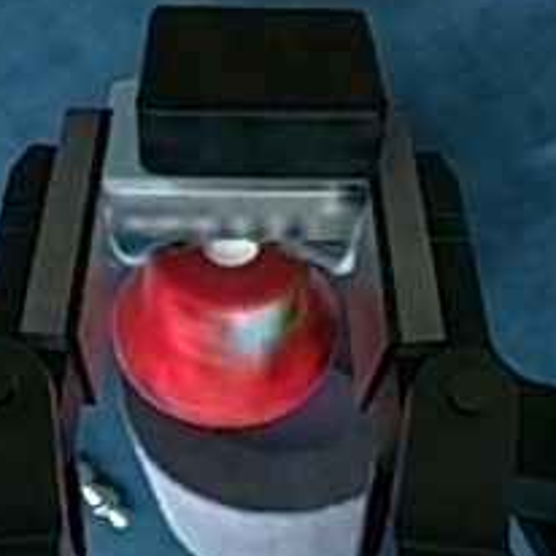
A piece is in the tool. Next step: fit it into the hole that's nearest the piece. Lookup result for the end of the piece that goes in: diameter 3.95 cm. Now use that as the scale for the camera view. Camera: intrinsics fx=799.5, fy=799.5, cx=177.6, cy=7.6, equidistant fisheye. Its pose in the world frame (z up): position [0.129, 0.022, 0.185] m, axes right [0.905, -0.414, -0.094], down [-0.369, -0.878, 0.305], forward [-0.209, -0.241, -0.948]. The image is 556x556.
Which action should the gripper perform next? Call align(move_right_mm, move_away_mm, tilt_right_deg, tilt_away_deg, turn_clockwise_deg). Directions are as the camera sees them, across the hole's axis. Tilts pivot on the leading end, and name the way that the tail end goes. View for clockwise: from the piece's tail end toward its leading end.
align(10.5, 4.0, -7, 1, 0)
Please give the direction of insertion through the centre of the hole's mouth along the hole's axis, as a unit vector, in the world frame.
[-0.30, -0.92, -0.27]
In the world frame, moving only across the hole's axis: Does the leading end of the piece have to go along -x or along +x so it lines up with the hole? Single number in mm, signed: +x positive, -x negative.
10.0
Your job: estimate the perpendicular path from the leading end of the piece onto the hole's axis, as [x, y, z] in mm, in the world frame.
[10.0, -1.9, -4.8]
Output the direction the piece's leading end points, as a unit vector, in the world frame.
[-0.41, -0.87, -0.27]
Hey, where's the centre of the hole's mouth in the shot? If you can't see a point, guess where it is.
(284, 364)
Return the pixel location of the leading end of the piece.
(225, 335)
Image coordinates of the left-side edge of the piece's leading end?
(116, 338)
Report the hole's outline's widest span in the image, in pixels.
201 px
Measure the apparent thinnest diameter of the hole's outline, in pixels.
166 px
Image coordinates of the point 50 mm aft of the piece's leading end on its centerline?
(235, 134)
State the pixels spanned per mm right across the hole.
5.0
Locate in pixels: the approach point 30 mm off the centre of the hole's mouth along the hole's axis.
(278, 276)
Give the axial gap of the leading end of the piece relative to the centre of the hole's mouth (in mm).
19.6 mm
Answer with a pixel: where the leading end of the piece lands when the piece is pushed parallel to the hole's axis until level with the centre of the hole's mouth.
(234, 387)
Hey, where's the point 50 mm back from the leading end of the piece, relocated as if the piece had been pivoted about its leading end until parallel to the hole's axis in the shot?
(191, 134)
